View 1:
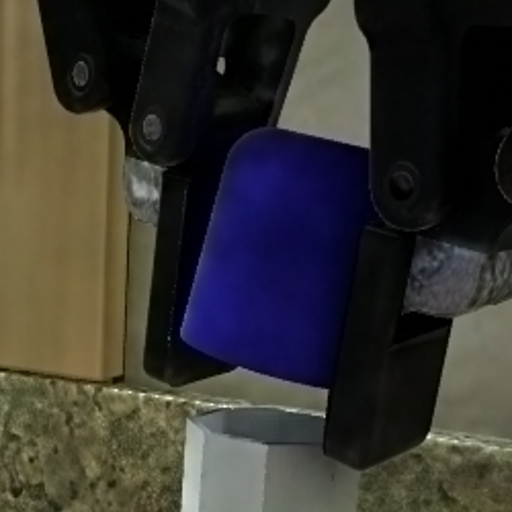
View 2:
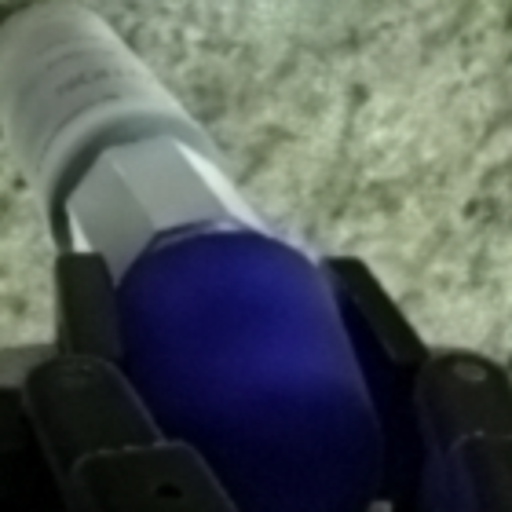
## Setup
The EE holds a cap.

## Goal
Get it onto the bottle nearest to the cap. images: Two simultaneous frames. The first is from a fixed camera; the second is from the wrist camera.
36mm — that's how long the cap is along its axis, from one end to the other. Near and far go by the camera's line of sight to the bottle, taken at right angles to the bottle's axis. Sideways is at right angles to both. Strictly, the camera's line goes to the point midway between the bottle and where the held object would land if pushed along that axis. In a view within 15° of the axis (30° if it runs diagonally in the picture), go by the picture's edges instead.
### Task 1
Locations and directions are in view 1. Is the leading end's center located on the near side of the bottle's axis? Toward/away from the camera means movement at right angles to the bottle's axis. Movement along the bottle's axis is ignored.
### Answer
yes
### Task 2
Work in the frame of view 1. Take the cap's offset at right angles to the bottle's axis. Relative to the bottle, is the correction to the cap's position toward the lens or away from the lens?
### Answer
Away from the lens
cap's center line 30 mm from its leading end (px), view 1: (333, 181)
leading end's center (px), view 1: (283, 358)
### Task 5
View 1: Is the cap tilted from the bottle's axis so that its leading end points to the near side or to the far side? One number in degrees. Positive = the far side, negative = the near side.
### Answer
1
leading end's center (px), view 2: (217, 334)
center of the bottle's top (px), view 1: (274, 424)
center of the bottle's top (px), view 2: (201, 300)
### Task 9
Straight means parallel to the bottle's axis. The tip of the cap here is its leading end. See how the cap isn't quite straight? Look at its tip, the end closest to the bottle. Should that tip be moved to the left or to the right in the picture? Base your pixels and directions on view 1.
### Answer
Right
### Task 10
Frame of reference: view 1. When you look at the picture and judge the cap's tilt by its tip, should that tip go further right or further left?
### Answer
The tip should go further right.
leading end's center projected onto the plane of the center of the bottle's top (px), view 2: (192, 295)
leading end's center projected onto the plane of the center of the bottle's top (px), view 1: (278, 426)
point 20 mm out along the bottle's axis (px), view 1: (283, 309)
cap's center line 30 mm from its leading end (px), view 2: (250, 477)
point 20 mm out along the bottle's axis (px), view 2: (245, 369)
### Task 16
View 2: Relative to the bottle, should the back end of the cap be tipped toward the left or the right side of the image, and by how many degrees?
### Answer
Toward the right side, 11 degrees
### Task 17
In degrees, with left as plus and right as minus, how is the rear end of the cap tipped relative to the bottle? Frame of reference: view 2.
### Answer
+11°
